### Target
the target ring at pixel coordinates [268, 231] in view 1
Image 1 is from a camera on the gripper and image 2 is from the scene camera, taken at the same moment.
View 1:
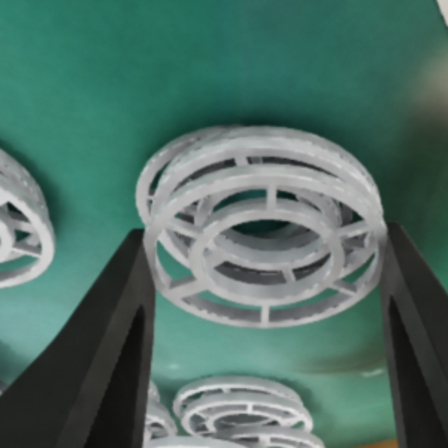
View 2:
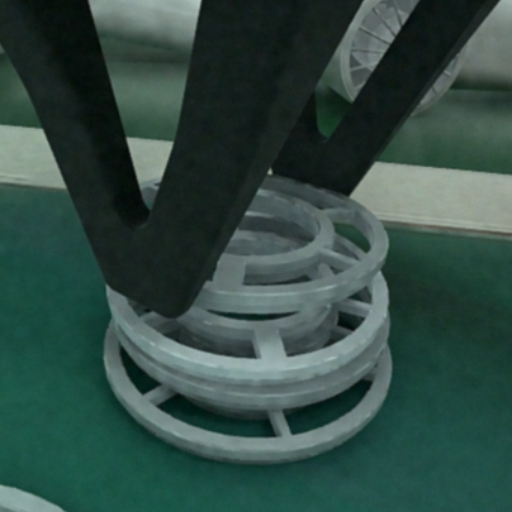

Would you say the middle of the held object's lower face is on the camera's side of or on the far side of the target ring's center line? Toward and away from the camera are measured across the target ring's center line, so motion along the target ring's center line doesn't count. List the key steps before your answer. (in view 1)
View 1: leading end at [267, 246], target ring at [268, 231]
View 2: leading end at [242, 241], target ring at [249, 273]
Let g be the gap along the axis, d the offset away from view 1's camera, and s the offset to the right in view 1
s ≈ 0.2 mm
In view 1 it looks 3.4 mm out along the axis: 0.8 g + 0.61 d = 3.4
In view 2 it looks 5.8 mm out along the axis: 0.84 g - 0.31 d + 0.45 s = 5.8
Solving: g = 6.0 mm, d = -2.3 mm
Answer: camera's side

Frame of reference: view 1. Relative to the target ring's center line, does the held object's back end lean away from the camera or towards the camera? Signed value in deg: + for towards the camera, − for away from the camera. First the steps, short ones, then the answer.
Leading end at [267, 246]
10 mm back along its center line: [267, 284]
If it were straight, that would be at [265, 286]
The difference has a component of 1.4 px towards the camera
At about 2.62 px/mm, that's 1.4 / 2.62 = 0.5 mm
Its back end leans asin(0.5 / 10) = 3° that way, so its leading end points away from the camera
Answer: 3

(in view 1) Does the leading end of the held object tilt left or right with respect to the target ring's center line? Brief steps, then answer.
Leading end at [267, 246]
10 mm back along its center line: [267, 284]
If it were straight, that would be at [265, 286]
The difference has a component of 2.6 px right
At about 4.86 px/mm, that's 2.6 / 4.86 = 0.5 mm
Its back end leans asin(0.5 / 10) = 3° that way, so its leading end points left
Answer: left

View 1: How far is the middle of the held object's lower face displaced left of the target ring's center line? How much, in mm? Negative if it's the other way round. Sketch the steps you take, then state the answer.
Leading end at [267, 246], target ring at [268, 231]
Gap along the axis ≈ 6.0 mm
Pushed straight on, it lands at [269, 224]
Its miss has a component of 0.9 px right
Scale that way ≈ 4.43 px/mm
Offset = 0.9 / 4.43 = 0.2 mm
Answer: -0.2
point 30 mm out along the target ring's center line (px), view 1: [259, 354]
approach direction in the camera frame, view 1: [0.00, -0.74, 0.67]
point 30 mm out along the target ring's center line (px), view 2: [263, 123]
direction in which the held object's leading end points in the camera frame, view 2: [-0.07, 0.91, 0.41]
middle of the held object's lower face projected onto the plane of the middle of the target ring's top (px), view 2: [240, 268]
